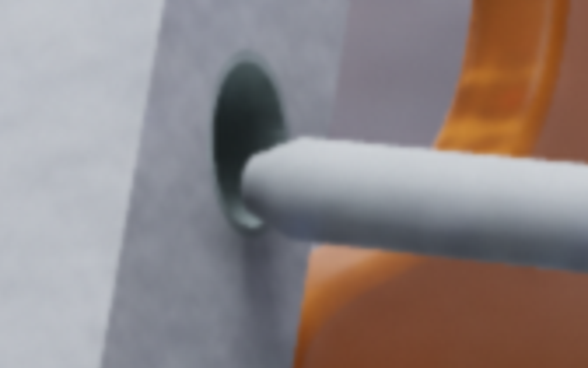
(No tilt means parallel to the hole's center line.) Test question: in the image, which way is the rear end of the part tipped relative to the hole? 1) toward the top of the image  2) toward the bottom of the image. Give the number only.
2
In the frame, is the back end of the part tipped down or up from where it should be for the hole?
down
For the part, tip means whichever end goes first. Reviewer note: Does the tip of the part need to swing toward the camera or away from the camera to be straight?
The tip needs to swing 2° away from the camera.
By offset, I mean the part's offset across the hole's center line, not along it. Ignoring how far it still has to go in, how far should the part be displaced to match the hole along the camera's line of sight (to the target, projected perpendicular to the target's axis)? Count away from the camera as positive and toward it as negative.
+1 mm
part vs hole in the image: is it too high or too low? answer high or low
low
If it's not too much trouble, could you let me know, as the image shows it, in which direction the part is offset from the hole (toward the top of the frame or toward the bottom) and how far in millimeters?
Toward the bottom of the frame, 3 mm
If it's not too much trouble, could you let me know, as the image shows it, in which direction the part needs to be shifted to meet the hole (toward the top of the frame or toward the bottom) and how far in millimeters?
Toward the top of the frame, 3 mm
